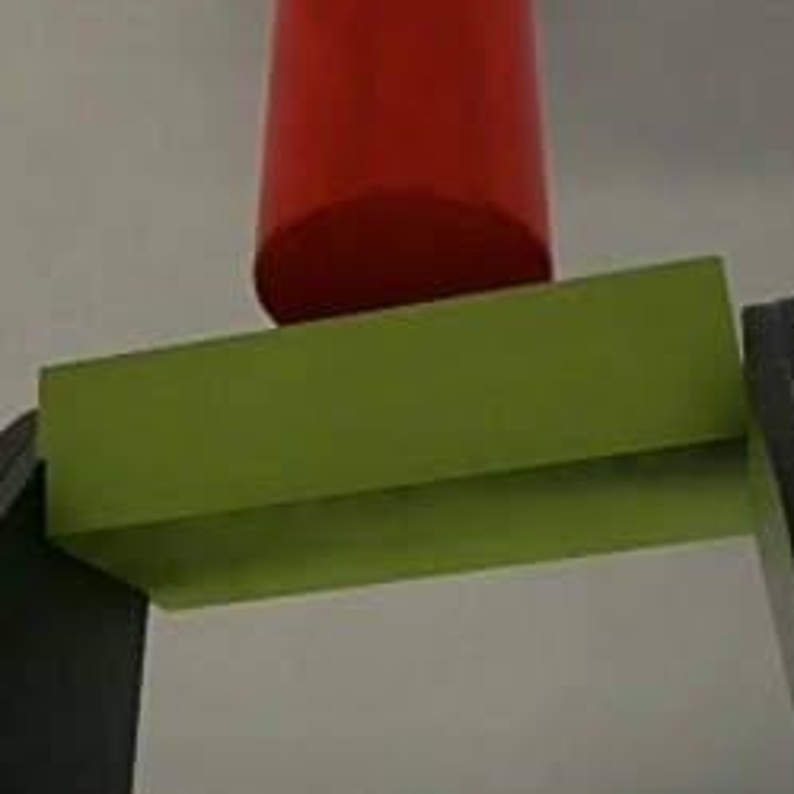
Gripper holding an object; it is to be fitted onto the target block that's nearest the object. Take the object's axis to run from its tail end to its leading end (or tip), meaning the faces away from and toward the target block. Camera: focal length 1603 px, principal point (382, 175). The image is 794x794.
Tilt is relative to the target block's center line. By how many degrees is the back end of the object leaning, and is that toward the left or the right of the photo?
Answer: 4°, toward the right.
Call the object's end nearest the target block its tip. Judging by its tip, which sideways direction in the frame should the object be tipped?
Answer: Right
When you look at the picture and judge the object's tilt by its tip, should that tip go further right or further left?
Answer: The tip should go further right.
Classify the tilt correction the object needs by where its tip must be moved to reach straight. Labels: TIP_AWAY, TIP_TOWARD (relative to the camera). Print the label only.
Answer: TIP_AWAY
